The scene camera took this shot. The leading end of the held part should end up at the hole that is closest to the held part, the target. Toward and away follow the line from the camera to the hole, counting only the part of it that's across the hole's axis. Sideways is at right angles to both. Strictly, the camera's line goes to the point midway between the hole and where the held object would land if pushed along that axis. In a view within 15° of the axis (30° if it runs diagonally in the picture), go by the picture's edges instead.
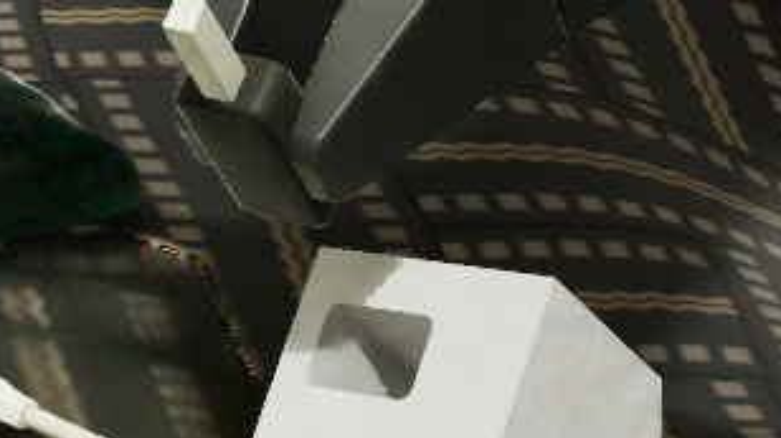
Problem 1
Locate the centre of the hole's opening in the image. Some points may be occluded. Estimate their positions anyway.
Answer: [369, 350]

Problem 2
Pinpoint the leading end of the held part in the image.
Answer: [297, 197]

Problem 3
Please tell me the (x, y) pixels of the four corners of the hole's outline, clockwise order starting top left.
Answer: [331, 301], [436, 316], [408, 401], [302, 384]

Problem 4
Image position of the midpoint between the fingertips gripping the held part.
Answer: [265, 171]

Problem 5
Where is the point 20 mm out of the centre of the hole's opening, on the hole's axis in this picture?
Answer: [280, 278]

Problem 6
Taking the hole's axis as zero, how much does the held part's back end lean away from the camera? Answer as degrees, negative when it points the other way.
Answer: -7

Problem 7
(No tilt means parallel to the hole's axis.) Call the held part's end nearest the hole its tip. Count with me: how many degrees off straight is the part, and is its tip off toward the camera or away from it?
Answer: 7 degrees, away from the camera.

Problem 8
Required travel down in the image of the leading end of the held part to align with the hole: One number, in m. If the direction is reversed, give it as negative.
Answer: 0.008

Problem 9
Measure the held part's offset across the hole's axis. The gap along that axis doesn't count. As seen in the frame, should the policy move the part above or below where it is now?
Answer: Below

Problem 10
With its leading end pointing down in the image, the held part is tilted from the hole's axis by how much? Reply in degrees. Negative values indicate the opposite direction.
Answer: 10
